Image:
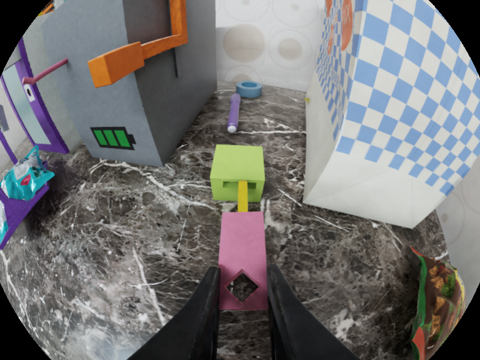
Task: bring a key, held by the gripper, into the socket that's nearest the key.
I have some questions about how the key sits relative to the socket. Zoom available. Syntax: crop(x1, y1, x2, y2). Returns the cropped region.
crop(160, 140, 360, 340)
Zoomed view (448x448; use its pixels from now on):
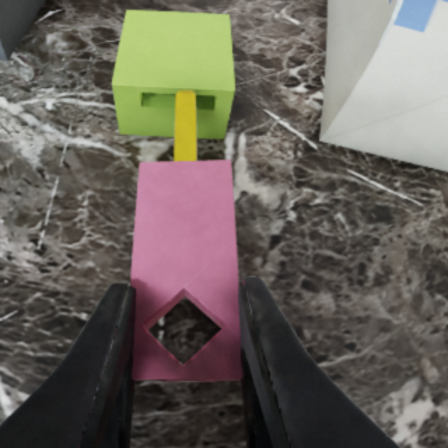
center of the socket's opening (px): x=178, y=101
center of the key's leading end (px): x=186, y=94
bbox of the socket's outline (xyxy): [140, 92, 216, 110]
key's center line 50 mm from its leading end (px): x=185, y=222
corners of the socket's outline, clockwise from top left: x=140, y=92, x=216, y=95, x=214, y=110, x=141, y=106
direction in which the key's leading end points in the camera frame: [0.01, -0.73, 0.69]
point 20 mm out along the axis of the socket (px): x=175, y=145
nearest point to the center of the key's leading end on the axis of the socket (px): x=177, y=108
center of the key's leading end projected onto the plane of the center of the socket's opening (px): x=186, y=86
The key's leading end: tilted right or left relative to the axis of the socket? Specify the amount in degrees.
left, 1.3 degrees
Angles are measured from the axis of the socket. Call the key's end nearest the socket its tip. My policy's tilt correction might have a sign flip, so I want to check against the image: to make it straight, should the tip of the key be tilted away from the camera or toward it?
The tip should be tilted toward the camera.
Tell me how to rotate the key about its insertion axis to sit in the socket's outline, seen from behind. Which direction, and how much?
Clockwise, 5.5 degrees
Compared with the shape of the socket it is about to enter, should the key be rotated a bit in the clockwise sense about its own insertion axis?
Yes
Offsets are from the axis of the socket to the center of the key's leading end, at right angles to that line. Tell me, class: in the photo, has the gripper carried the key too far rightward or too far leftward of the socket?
It has carried it too far rightward.
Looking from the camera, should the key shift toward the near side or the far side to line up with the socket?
Far side
